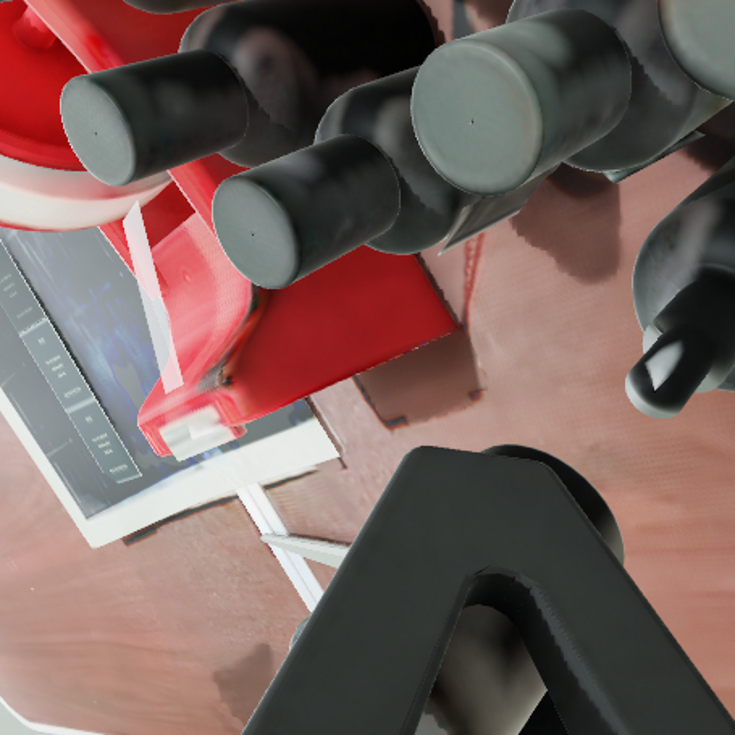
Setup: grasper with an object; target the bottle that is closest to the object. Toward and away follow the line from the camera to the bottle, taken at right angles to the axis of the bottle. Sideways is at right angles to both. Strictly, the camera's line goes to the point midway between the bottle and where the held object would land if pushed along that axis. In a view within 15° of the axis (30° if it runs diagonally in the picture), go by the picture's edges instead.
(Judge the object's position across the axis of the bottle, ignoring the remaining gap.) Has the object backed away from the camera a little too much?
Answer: No
